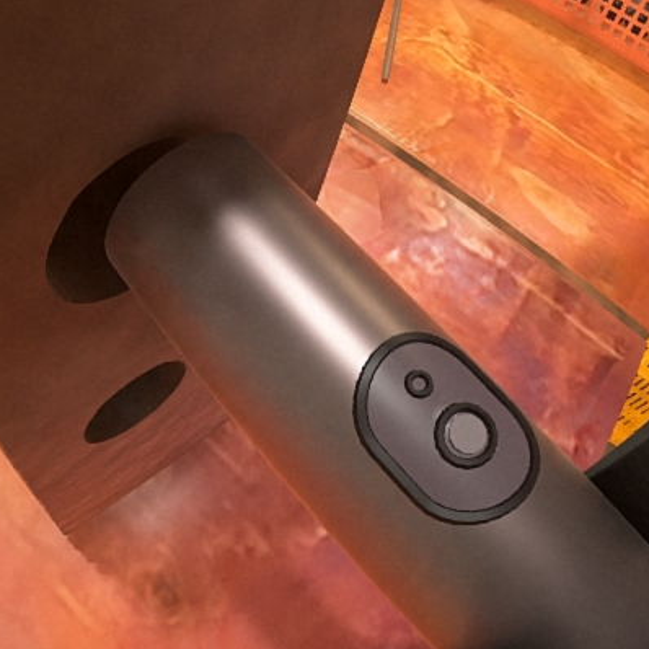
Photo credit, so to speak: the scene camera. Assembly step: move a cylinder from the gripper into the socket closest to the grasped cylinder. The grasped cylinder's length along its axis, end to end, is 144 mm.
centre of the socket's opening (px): (137, 226)
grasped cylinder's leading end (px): (184, 206)
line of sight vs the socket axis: 60°
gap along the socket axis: 0.004 m
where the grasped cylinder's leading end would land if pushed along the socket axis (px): (164, 186)
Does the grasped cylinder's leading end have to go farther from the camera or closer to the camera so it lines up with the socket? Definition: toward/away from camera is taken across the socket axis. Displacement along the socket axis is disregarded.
farther
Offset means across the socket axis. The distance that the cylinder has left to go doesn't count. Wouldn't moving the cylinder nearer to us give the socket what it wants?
No
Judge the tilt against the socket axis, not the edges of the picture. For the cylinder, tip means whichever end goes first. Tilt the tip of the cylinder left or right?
Left
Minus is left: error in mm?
6 mm
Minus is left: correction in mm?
-6 mm
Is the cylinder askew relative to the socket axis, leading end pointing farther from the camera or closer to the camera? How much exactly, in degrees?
2° farther
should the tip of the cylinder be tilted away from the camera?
no
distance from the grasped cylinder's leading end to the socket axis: 0.007 m
